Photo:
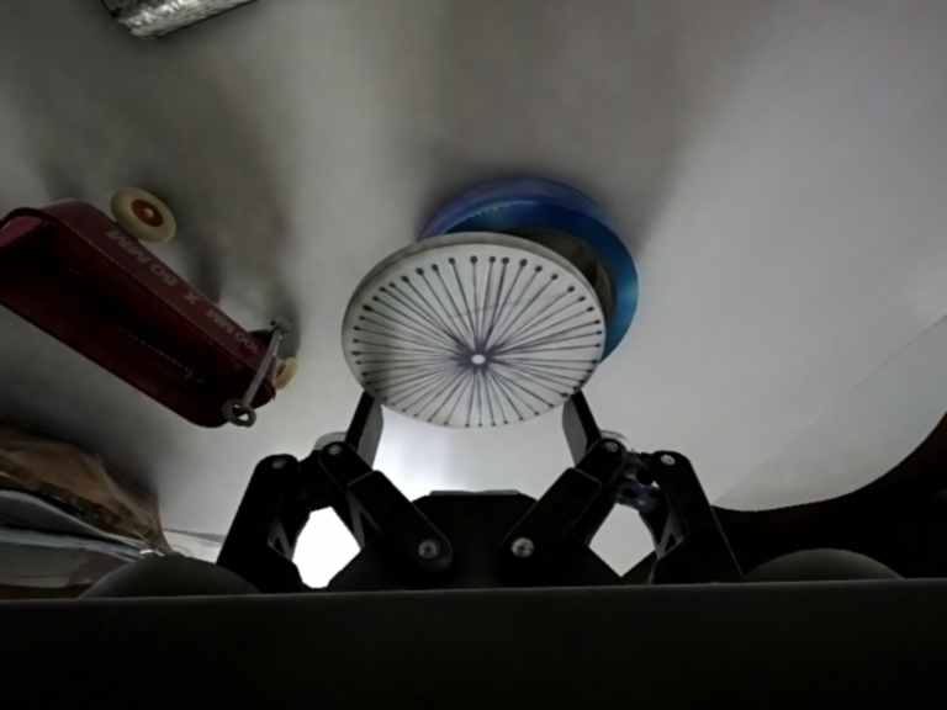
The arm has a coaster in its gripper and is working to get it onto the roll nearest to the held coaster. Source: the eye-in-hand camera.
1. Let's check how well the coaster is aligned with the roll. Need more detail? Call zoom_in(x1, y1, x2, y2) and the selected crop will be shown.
zoom_in(230, 30, 750, 550)
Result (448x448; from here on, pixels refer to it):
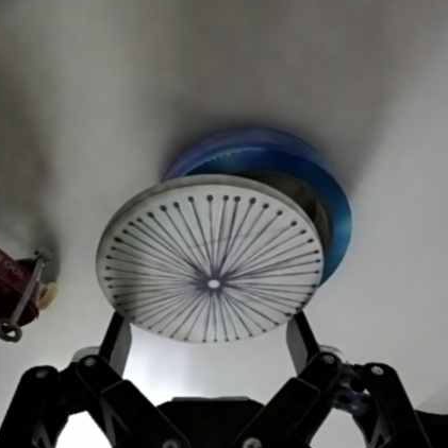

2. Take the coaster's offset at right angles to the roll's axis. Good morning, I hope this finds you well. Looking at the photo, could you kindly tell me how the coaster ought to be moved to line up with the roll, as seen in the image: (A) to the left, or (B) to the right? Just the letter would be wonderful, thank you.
B

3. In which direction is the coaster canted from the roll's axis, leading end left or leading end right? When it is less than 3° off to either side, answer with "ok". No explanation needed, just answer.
ok

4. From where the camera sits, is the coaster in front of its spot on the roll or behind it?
behind

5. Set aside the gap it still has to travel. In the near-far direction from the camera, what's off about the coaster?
It's too far from the camera.

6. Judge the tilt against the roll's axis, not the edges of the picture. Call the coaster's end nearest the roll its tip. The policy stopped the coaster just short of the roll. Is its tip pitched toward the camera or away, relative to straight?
Its tip is pitched toward the camera.

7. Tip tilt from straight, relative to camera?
4° toward the camera.
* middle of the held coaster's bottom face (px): (209, 269)
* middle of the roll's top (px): (249, 246)
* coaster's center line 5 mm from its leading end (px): (209, 277)
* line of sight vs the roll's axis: 38°
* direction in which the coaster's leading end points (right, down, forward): [-0.02, -0.72, 0.69]
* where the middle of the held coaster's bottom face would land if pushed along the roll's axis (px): (209, 256)
